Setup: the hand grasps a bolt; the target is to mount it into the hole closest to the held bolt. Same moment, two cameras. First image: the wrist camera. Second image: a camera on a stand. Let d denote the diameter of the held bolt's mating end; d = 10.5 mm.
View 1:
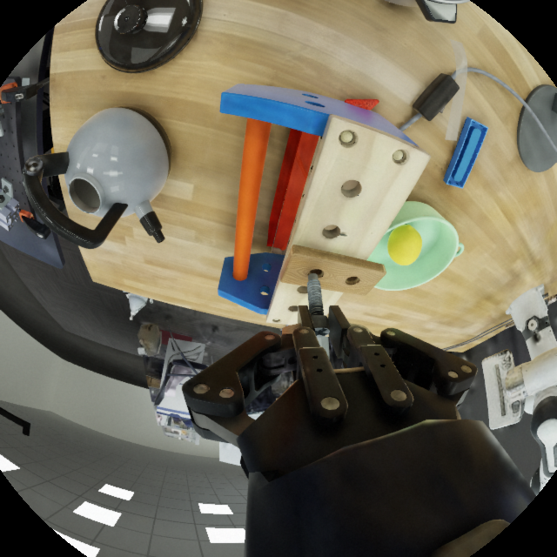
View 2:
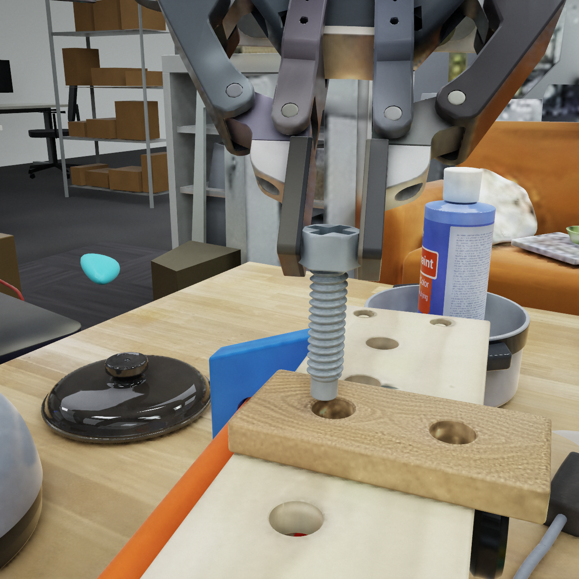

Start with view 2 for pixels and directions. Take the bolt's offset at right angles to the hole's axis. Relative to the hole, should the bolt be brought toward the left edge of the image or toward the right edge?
It should be brought toward the right edge.
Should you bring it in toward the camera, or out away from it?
In toward the camera
